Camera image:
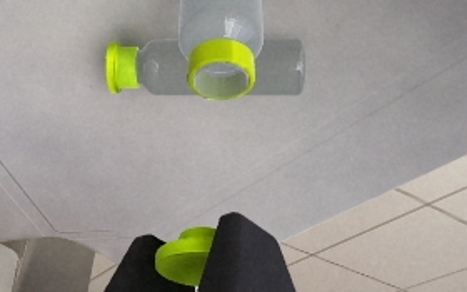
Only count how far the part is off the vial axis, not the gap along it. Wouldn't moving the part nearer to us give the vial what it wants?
Yes
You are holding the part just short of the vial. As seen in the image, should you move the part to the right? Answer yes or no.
Yes
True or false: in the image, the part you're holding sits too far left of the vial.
True
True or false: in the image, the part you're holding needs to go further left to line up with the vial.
False
